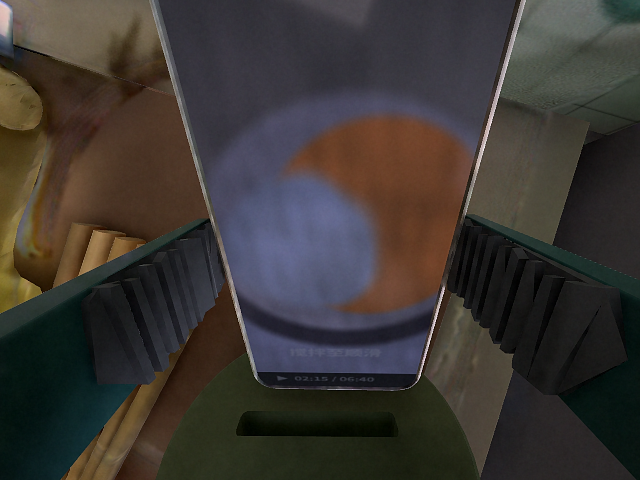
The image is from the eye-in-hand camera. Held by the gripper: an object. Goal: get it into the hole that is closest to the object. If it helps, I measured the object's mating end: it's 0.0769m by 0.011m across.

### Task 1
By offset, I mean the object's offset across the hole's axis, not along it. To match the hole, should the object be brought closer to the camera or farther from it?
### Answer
Closer
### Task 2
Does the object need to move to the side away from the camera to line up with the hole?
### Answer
No
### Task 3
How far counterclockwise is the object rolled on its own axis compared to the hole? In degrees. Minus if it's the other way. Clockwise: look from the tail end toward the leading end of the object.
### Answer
-1
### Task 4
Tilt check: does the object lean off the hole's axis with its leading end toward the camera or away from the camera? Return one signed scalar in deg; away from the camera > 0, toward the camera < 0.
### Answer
+11
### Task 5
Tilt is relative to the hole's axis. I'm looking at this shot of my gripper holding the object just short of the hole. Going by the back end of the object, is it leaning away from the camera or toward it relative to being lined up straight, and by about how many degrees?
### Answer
Toward the camera, 11°
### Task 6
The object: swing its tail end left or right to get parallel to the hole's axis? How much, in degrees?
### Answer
0 degrees
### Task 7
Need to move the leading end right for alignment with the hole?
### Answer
No
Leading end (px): (335,380)
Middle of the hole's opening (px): (316,423)
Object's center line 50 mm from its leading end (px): (334,305)
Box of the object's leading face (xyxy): [268, 369, 403, 392]
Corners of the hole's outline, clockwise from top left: (242,411), (393,411), (400,437), (234,435)
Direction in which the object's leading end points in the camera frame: [0.03, 0.88, 0.48]
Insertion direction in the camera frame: [0.03, 0.95, 0.30]
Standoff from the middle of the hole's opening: 19.0 mm
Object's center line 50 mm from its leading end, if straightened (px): (333,290)
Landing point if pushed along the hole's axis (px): (335,408)
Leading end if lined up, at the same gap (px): (315,394)
